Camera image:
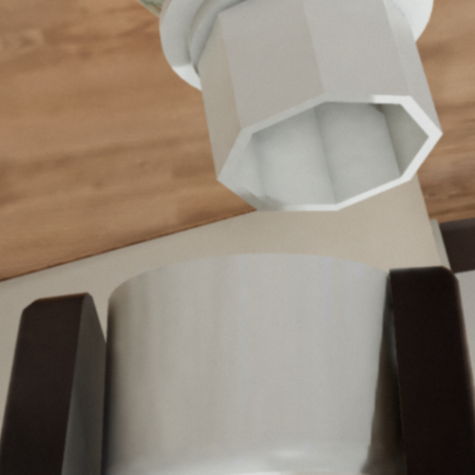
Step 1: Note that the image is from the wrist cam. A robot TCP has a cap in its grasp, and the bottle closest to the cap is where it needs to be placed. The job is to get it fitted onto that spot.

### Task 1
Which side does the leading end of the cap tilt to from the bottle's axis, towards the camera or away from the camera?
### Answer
Towards
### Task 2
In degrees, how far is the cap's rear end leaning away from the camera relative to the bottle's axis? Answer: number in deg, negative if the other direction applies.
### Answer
7
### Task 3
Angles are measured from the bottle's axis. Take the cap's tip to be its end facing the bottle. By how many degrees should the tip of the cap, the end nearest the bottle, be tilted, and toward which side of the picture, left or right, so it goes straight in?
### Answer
9° to the left
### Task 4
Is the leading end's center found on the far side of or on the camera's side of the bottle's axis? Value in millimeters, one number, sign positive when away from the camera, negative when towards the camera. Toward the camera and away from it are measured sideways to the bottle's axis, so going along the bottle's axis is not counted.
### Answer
2
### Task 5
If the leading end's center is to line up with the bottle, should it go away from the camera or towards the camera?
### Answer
Towards
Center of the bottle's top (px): (331, 157)
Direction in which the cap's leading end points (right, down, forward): [-0.06, -0.89, 0.45]
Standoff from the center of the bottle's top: 14 mm
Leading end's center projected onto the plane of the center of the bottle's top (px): (238, 185)
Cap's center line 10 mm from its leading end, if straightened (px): (274, 395)
